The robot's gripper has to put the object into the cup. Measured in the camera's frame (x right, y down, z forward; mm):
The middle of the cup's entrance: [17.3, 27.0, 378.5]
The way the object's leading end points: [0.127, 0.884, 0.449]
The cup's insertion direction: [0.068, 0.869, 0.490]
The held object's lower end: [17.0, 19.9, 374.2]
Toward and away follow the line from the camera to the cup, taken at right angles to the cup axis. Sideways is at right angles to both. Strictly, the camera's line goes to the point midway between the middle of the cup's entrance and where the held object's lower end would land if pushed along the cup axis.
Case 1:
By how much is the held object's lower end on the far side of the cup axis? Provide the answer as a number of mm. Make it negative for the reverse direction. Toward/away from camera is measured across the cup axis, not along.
0

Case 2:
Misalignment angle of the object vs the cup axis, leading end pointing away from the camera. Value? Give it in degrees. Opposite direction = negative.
-2.5

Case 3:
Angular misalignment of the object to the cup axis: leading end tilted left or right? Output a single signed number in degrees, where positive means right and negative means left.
3.5
